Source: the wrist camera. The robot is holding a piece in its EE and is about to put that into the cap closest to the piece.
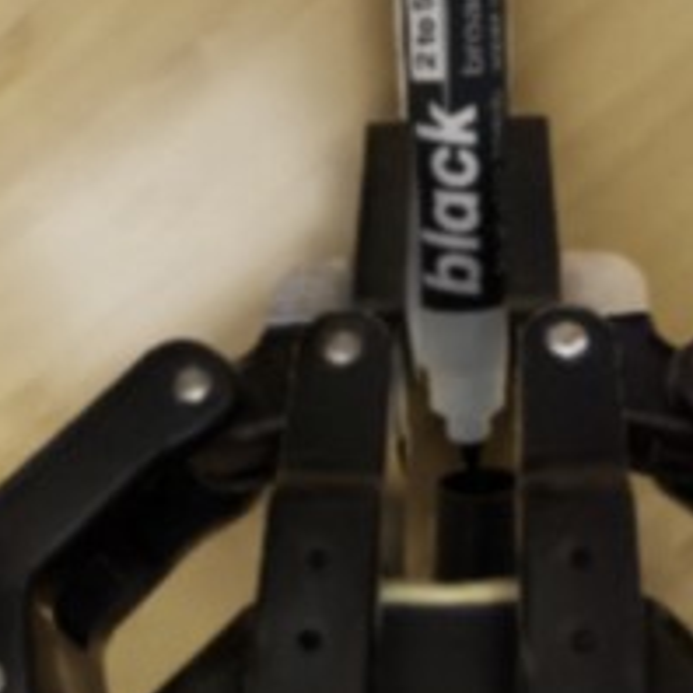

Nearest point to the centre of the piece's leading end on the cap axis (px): (479, 474)
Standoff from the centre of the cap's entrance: 1 mm
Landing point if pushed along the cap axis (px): (470, 478)
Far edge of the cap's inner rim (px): (479, 467)
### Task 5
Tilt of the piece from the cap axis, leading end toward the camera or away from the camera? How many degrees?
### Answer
5 degrees away
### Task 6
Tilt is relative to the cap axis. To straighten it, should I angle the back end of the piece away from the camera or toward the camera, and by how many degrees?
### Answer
Away from the camera, 5 degrees
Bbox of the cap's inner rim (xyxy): [440, 467, 518, 497]
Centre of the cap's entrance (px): (479, 482)
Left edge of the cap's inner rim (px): (440, 482)
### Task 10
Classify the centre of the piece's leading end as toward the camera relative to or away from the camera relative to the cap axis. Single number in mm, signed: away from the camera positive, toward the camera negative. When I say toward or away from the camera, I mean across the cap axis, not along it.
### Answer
2
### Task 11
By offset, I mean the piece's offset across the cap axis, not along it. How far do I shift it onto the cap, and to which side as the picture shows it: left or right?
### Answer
2 mm to the right
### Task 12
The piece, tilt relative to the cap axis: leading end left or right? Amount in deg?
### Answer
0 degrees
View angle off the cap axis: 67 degrees
